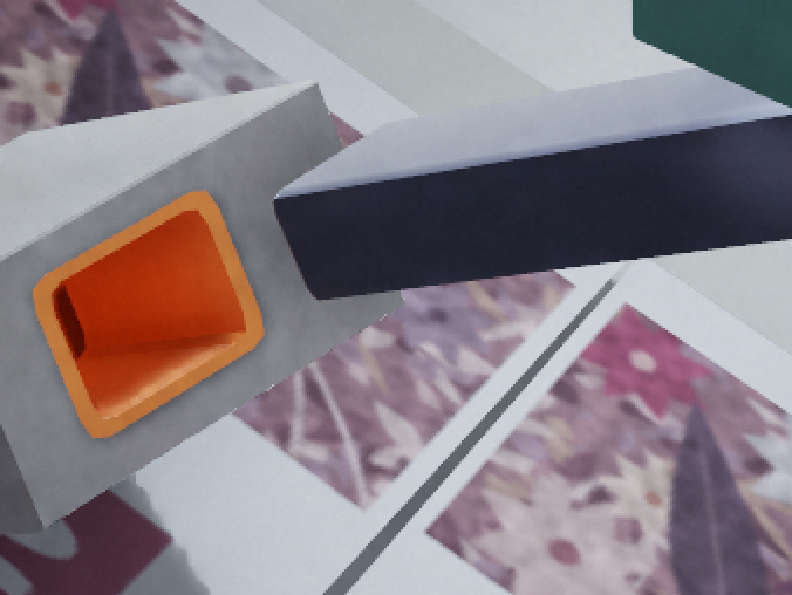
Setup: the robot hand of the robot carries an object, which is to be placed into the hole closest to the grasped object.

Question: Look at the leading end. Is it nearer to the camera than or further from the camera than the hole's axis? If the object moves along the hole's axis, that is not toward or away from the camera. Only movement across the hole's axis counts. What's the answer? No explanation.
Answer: further

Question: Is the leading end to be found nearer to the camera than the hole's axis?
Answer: no

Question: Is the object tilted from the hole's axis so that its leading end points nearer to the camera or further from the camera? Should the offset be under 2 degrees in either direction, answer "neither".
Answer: neither

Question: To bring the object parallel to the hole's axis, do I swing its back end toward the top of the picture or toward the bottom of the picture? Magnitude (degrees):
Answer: 0 degrees

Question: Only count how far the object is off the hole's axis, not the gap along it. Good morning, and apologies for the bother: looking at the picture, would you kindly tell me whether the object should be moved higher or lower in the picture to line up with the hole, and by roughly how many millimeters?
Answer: Lower, by 6.2 mm

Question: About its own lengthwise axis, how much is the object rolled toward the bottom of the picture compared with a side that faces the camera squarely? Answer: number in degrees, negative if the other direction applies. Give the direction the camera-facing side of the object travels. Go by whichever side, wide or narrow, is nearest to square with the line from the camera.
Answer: 18

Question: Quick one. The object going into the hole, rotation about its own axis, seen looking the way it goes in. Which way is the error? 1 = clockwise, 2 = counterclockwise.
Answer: 2

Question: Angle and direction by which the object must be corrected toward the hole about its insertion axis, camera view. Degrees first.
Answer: 2° clockwise

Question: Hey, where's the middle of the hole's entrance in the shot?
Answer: (150, 312)

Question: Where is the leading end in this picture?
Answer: (350, 211)

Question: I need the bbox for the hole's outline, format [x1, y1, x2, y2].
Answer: [45, 202, 252, 426]

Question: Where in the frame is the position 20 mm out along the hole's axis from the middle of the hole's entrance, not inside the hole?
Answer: (304, 294)

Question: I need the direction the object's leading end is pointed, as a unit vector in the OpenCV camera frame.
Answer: [-0.58, 0.13, 0.80]

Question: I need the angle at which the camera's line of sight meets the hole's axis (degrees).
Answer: 38 degrees

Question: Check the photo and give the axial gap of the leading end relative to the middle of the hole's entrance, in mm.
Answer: 16.1 mm

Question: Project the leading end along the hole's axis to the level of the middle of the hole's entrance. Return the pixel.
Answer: (226, 229)

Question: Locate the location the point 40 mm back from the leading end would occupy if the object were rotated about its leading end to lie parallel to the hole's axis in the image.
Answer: (704, 160)
